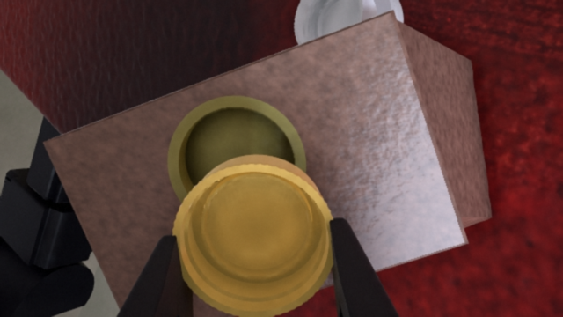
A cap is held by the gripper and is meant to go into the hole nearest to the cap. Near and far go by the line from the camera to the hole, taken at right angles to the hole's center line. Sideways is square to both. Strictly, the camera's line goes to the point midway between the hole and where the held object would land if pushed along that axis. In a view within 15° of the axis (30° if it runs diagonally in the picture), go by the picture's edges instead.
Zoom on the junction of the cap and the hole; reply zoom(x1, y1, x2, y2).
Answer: zoom(130, 27, 420, 317)
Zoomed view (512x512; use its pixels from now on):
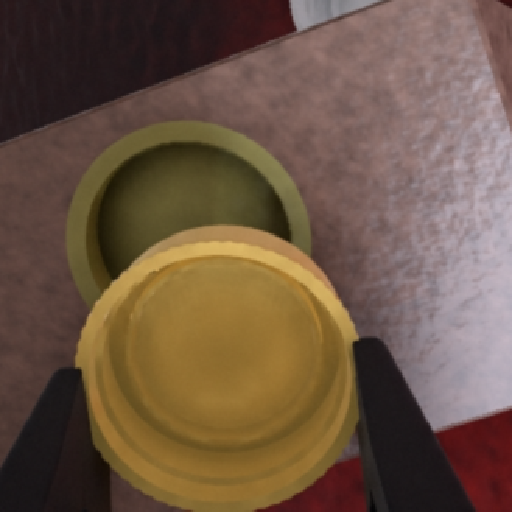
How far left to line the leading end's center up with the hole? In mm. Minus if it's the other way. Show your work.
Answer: Leading end at (225, 341), hole at (187, 244)
Gap along the axis ≈ 34.6 mm
Pushed straight in, it lands at (249, 269)
Its miss has a component of 66.6 px right
Scale that way ≈ 6.42 px/mm
Offset = 66.6 / 6.42 = 10.4 mm
Final answer: 10.4
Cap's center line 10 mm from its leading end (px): (221, 372)
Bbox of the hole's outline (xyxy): [86, 141, 291, 342]
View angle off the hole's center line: 16°
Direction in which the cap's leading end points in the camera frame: [0.01, -0.24, 0.97]
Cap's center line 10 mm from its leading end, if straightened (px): (215, 370)
